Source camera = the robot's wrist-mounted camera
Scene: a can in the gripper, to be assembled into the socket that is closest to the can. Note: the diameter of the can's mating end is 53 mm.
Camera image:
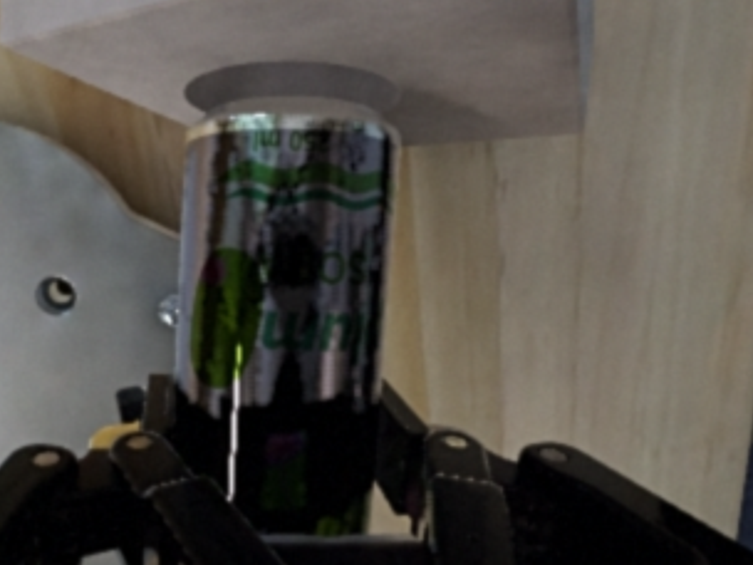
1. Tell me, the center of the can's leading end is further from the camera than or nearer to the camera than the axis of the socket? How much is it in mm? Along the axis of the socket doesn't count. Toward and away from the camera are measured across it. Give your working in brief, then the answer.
Leading end at (291, 120), socket at (289, 99)
Gap along the axis ≈ 6.3 mm
Pushed straight in, it lands at (293, 94)
Its miss has a component of 5.4 px nearer to the camera
Scale that way ≈ 1.21 px/mm
Offset = 5.4 / 1.21 = 4.5 mm
Answer: nearer, 4.5 mm

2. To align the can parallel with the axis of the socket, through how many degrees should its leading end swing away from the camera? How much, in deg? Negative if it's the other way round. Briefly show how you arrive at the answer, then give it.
If it were straight, the can would be seen about 75° from end-on
It's seen about 77° from end-on
Its back end leans 77 - 75 = 2° further from the camera, so its leading end points nearer to the camera
Answer: 2

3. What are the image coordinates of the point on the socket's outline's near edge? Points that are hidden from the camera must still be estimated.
(291, 60)

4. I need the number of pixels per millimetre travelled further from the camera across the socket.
1.2

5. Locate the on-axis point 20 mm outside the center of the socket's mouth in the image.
(284, 178)

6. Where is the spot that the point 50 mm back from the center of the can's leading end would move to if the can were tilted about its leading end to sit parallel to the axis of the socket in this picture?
(278, 318)

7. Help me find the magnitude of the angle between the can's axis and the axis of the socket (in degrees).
1°
